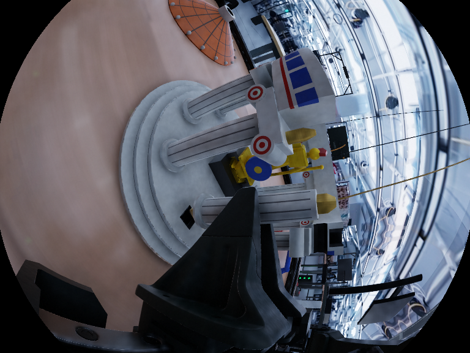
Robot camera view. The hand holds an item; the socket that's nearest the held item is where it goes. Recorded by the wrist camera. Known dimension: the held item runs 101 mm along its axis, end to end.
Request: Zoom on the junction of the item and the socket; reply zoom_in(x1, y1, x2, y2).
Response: zoom_in(140, 160, 240, 260)
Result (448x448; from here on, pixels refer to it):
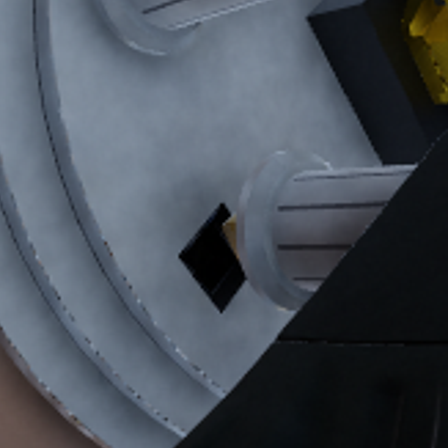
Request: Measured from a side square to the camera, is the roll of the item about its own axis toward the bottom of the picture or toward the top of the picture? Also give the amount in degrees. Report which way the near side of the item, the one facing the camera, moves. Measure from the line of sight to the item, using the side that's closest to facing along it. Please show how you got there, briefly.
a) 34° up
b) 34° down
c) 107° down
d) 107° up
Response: Across its leading end, its midline runs from [230, 212] to [250, 250]
Square to the camera, that would run from [240, 208] to [241, 254]
So it's rolled about 34° toward the bottom of the picture
Answer: b
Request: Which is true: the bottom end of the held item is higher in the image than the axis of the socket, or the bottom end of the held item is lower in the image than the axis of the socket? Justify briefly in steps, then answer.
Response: Leading end at [240, 231], socket at [221, 257]
Gap along the axis ≈ 9.8 mm
Pushed straight in, it lands at [204, 231]
Its miss has a component of 25.4 px toward the top of the picture
Scale that way ≈ 5.28 px/mm
Offset = 25.4 / 5.28 = 4.8 mm
Answer: Higher
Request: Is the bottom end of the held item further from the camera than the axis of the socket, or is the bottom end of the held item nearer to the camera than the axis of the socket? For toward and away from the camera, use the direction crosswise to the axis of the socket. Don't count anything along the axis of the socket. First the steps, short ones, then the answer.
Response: Leading end at [240, 231], socket at [221, 257]
Gap along the axis ≈ 9.8 mm
Pushed straight in, it lands at [204, 231]
Its miss has a component of 17.2 px nearer to the camera
Scale that way ≈ 3.93 px/mm
Offset = 17.2 / 3.93 = 4.4 mm
Answer: Nearer
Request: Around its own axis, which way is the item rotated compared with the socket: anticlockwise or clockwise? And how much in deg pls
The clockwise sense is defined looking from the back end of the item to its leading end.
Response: Clockwise, 9°
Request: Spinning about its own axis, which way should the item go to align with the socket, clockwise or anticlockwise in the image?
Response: It should go anticlockwise.
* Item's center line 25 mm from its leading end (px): [351, 229]
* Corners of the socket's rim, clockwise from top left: [222, 204], [259, 258], [221, 310], [180, 256]
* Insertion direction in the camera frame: [-0.85, 0.14, 0.51]
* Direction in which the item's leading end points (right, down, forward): [-0.84, 0.14, 0.52]
